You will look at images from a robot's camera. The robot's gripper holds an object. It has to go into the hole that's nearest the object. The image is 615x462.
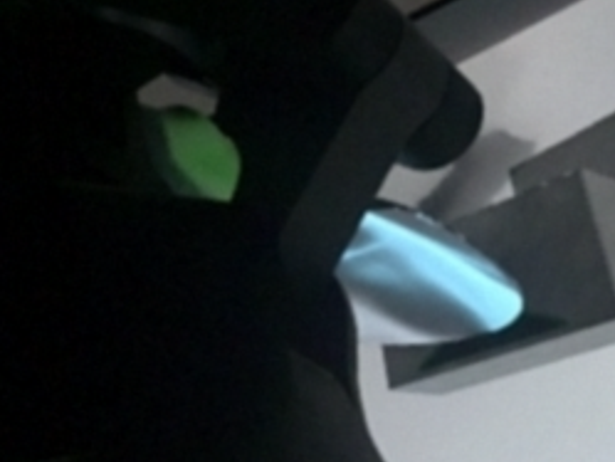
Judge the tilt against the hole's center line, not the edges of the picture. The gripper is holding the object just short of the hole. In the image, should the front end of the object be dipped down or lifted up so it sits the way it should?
up

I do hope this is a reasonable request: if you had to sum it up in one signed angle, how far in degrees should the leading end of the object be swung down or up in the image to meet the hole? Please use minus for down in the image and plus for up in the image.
+9°

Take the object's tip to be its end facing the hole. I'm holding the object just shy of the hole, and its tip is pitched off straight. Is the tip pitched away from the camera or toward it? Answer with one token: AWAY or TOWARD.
AWAY

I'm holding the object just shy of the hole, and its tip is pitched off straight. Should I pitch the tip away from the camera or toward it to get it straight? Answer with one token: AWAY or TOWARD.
TOWARD

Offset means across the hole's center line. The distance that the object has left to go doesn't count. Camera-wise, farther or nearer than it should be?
Nearer

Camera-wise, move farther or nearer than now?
Farther

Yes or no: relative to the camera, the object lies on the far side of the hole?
No
